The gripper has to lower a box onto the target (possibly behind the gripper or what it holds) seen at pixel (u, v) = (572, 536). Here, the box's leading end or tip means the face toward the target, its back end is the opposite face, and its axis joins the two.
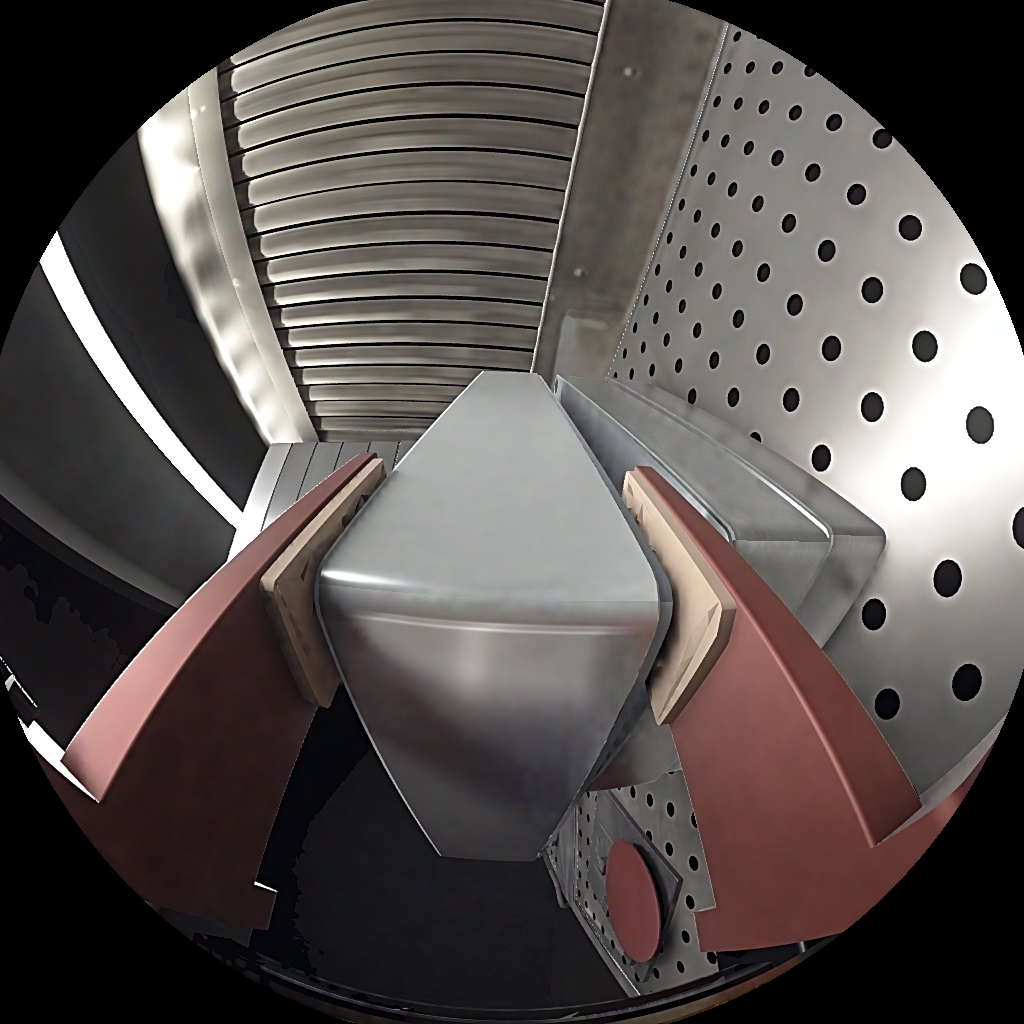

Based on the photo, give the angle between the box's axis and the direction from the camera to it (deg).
84°

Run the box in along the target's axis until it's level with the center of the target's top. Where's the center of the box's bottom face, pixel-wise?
(586, 561)

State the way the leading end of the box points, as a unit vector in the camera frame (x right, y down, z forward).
[1.00, 0.05, 0.02]

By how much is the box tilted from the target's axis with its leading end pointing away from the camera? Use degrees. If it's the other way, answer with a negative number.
-5

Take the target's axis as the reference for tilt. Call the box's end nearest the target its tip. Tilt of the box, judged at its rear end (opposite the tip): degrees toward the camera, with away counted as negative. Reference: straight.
-5°

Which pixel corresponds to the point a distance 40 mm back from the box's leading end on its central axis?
(465, 556)

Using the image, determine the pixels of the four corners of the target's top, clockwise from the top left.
(555, 373), (738, 537), (581, 795), (533, 536)

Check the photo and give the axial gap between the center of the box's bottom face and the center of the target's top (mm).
22.5 mm

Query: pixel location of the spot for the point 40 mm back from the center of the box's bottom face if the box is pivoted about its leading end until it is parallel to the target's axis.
(464, 556)

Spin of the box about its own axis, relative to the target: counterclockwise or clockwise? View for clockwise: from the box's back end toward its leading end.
counterclockwise

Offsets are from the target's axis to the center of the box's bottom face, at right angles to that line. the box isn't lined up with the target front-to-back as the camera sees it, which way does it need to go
back, away from the camera

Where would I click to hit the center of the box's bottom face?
(544, 559)
